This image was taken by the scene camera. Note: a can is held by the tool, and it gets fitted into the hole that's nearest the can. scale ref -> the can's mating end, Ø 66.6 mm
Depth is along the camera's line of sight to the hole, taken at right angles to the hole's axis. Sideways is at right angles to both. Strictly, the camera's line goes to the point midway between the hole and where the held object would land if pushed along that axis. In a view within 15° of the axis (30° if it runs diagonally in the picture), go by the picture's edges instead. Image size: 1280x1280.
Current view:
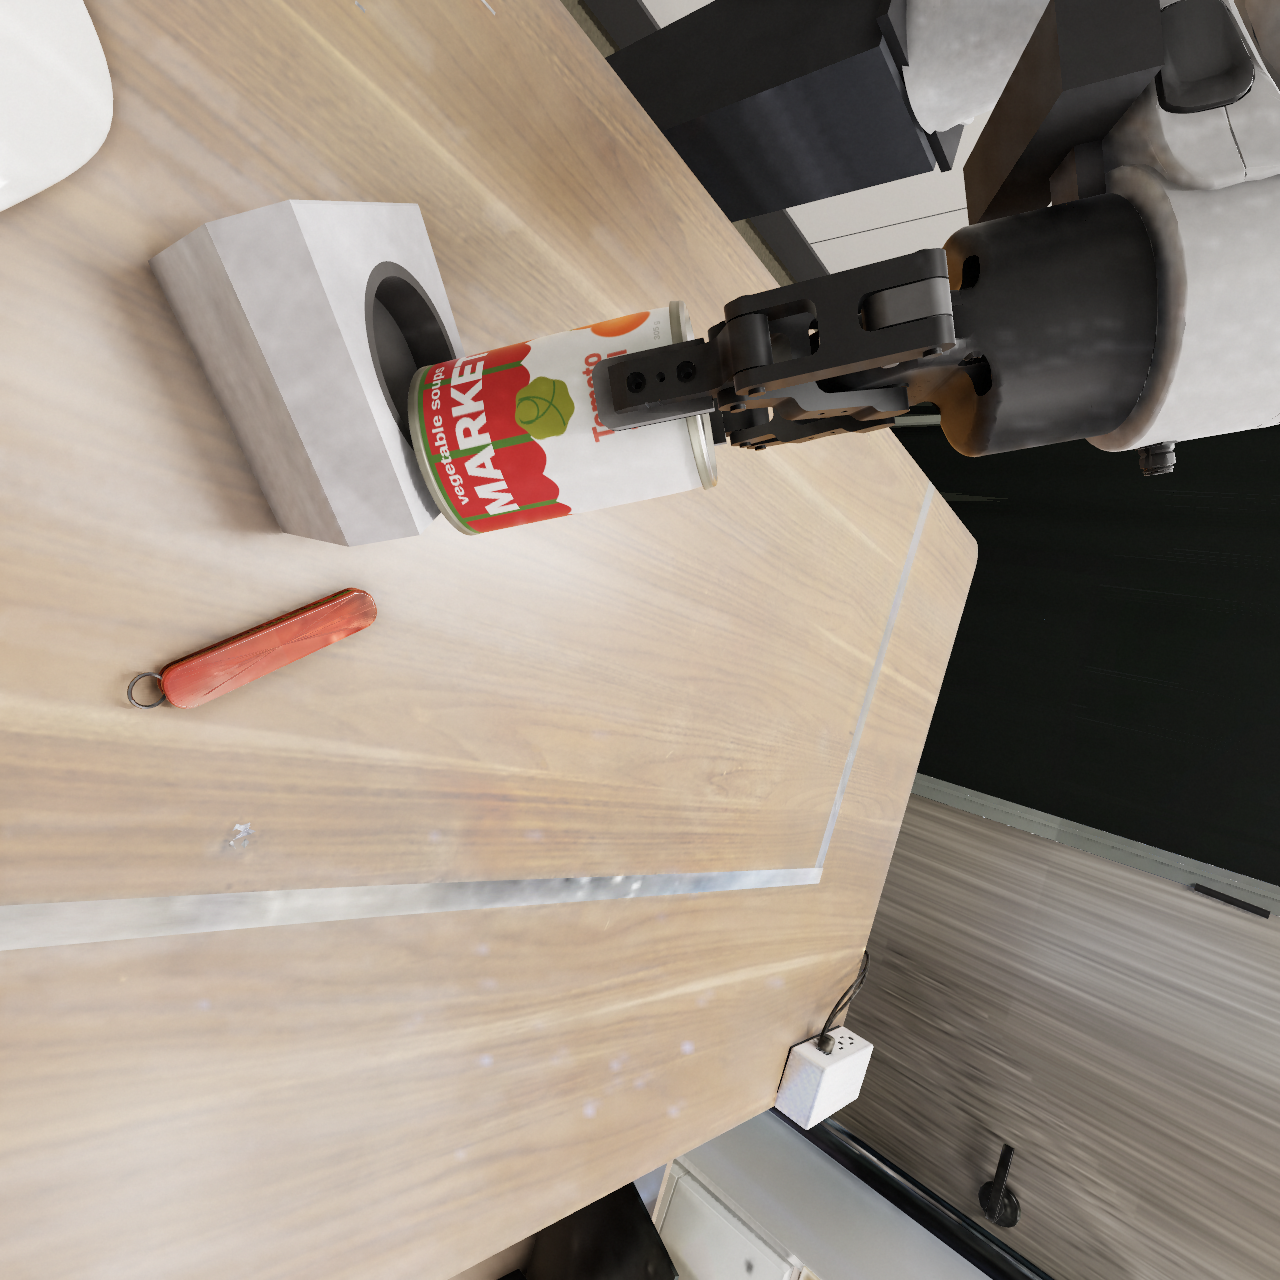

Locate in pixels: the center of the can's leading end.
[451, 453]
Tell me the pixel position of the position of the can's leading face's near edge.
[417, 465]
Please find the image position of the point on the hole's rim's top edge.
[396, 275]
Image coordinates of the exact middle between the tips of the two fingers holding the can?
[622, 417]
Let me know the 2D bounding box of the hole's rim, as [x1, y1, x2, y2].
[372, 276, 462, 460]
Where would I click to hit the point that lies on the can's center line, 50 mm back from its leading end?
[570, 426]
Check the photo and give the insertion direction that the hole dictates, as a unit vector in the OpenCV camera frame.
[-0.97, 0.13, 0.19]
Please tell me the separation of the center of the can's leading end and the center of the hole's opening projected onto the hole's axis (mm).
5 mm
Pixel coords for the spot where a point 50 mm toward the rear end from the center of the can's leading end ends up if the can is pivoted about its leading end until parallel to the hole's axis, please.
[570, 430]
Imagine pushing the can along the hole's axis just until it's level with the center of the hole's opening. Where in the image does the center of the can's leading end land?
[440, 455]
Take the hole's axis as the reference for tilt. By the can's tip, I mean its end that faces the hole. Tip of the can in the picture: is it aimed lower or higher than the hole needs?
lower
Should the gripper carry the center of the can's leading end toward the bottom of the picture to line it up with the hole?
No
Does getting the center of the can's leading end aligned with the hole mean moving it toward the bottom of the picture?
No
